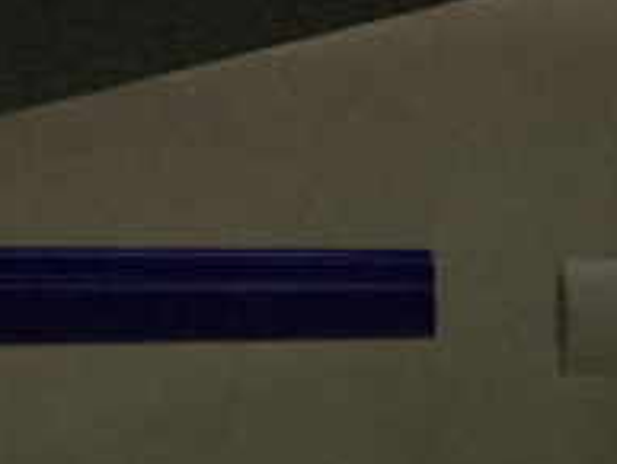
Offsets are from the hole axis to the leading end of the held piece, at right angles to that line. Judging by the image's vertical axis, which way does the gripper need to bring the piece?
Down

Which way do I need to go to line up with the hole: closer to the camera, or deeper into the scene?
Deeper into the scene.
